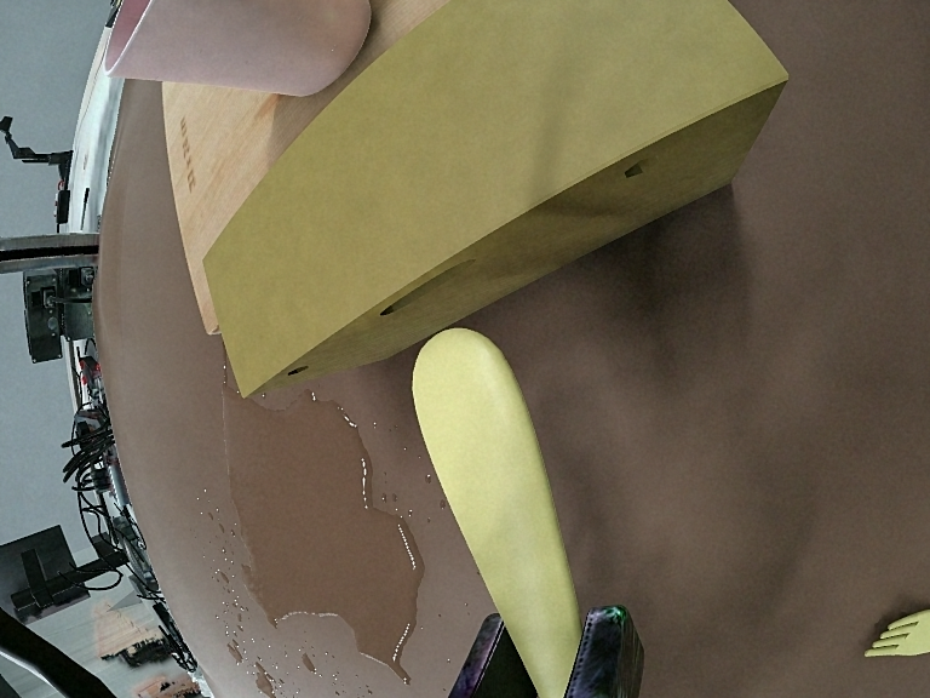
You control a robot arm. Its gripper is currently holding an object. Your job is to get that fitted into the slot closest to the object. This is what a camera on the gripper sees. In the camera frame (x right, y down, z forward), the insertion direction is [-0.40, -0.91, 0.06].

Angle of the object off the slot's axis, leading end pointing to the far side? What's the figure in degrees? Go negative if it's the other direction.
8

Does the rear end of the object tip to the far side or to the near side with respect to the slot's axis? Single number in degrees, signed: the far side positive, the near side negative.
-8

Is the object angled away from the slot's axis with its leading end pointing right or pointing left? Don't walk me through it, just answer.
right

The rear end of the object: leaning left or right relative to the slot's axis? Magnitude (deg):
5° left

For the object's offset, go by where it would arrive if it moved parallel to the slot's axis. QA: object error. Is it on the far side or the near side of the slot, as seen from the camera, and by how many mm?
Far side, 2.7 mm

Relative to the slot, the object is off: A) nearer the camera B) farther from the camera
B
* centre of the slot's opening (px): (424, 289)
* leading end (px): (441, 332)
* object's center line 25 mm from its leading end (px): (482, 456)
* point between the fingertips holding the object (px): (558, 630)

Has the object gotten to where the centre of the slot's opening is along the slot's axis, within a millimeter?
no
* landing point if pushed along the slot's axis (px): (424, 292)
